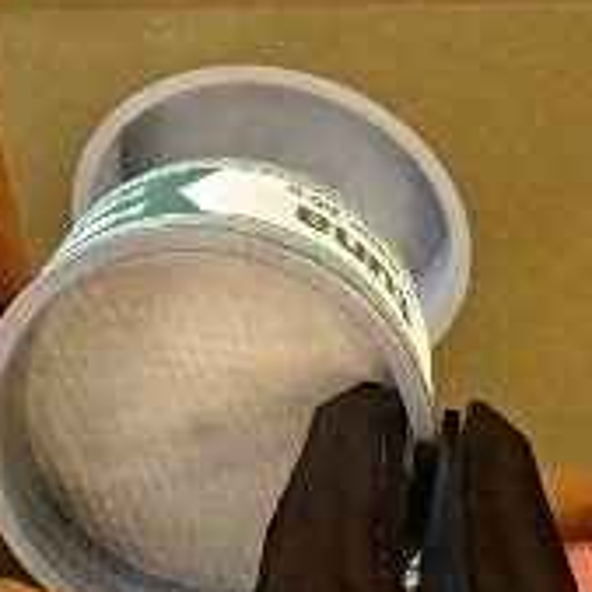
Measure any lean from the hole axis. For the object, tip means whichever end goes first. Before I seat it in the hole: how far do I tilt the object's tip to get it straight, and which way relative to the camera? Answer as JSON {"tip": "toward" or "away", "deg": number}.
{"tip": "toward", "deg": 16}
